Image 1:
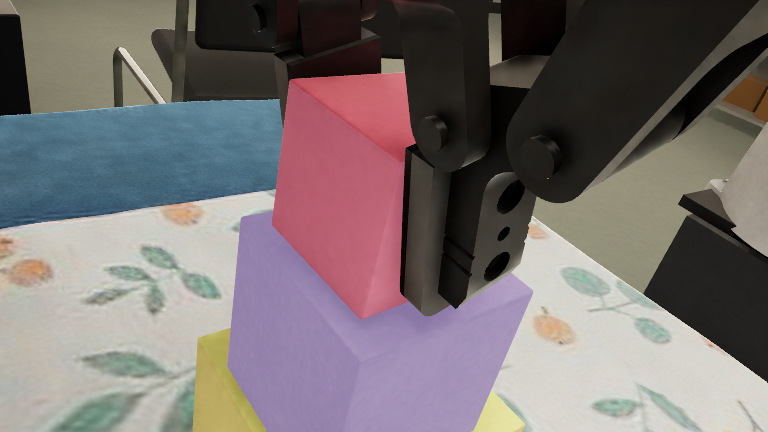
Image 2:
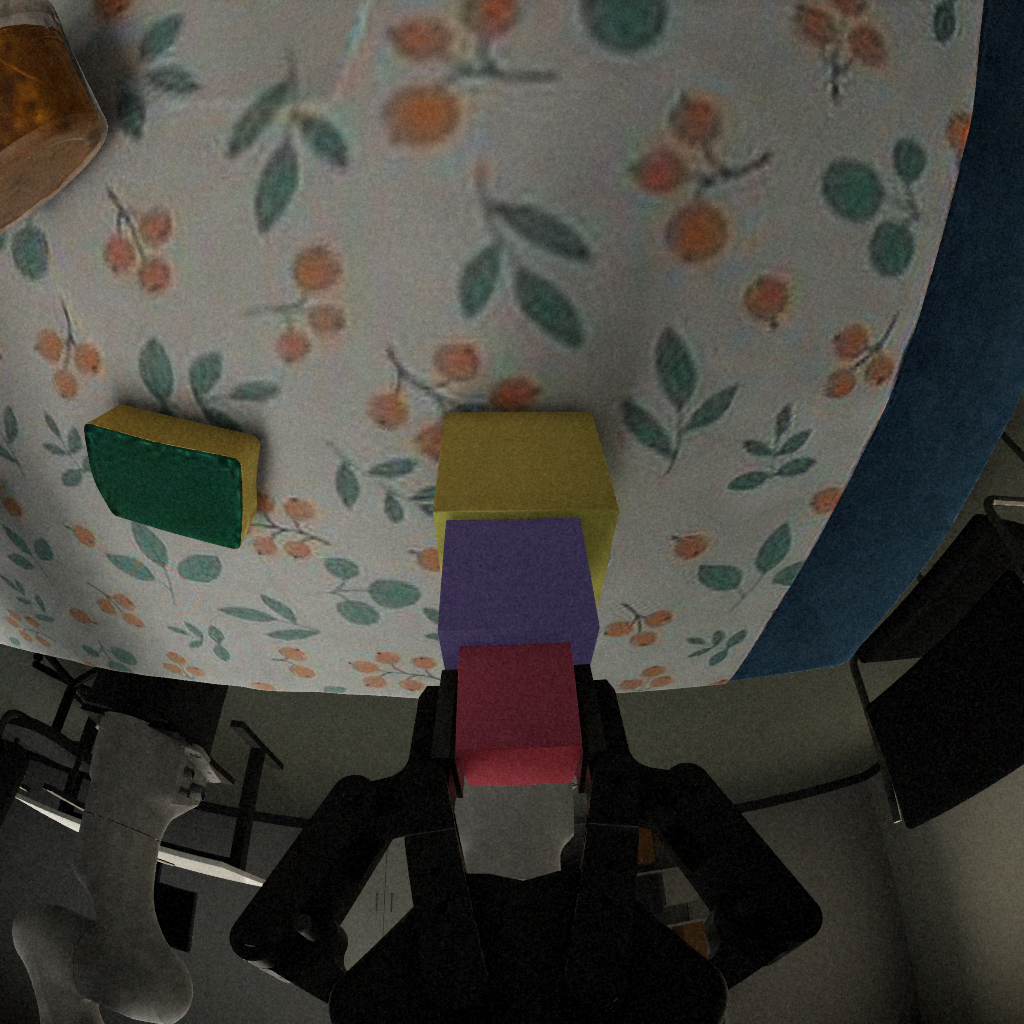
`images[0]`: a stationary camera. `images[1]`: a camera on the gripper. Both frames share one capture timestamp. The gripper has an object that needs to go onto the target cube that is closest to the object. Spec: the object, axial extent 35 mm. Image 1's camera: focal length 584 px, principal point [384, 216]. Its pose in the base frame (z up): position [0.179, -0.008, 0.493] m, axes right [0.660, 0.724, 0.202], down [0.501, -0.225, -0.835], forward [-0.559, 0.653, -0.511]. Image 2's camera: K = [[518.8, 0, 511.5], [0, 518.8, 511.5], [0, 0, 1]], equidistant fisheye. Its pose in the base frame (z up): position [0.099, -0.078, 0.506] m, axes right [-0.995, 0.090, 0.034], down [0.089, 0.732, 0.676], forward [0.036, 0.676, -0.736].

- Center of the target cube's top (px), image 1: [386, 253]
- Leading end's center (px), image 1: [376, 249]
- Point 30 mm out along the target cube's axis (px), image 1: [416, 136]
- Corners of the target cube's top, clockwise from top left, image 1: [238, 215], [404, 184], [536, 291], [359, 361]
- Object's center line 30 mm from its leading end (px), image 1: [405, 128]
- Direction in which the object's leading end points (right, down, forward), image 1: [-0.20, 0.83, 0.52]
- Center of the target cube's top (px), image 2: [517, 671]
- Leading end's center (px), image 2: [516, 671]
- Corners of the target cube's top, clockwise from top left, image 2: [436, 631], [601, 627], [582, 700], [450, 704]
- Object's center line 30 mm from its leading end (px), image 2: [519, 754]
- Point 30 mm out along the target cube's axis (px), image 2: [521, 752]
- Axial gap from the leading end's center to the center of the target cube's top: 2.6 mm
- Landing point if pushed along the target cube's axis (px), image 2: [515, 665]
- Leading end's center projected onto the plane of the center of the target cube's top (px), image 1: [373, 259]
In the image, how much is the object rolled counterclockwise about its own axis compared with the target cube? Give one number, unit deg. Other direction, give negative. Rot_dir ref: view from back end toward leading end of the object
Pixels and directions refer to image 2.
2.0
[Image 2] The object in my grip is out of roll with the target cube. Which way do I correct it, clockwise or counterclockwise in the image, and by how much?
Clockwise, by 2.0°.
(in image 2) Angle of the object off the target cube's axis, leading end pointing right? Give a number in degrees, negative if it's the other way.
0.4
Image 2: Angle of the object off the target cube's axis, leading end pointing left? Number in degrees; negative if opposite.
-0.4
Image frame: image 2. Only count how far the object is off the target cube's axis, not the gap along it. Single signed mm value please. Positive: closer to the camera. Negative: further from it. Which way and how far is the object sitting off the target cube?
4.4
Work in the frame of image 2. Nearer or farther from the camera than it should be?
nearer
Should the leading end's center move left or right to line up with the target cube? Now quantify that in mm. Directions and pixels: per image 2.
Right, 0.6 mm
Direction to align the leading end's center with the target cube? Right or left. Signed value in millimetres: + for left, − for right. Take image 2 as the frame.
-0.6
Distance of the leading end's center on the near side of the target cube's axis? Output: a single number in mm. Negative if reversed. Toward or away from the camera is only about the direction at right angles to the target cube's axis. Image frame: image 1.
3.6
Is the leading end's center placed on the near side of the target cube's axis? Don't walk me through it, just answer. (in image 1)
Yes
